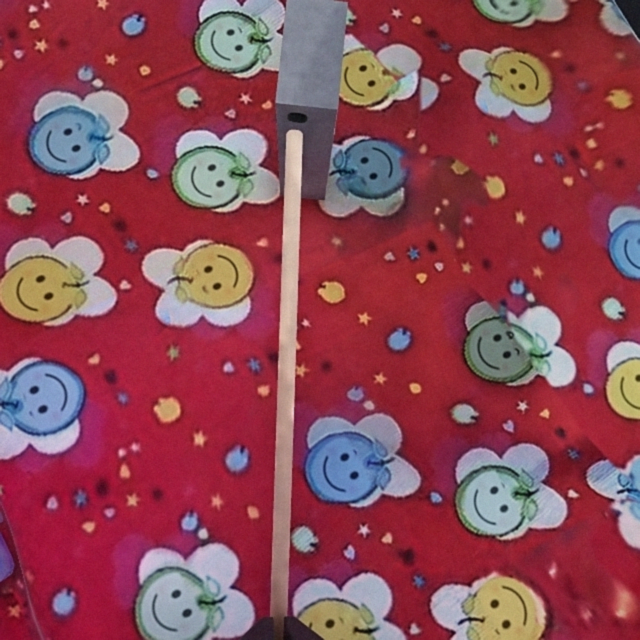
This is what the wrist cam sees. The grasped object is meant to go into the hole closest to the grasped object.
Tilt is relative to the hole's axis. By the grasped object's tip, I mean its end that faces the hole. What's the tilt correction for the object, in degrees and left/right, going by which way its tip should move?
4° right
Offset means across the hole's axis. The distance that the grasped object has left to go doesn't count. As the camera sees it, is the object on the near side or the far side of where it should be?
the near side
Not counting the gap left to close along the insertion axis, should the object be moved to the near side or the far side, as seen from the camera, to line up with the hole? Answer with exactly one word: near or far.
far
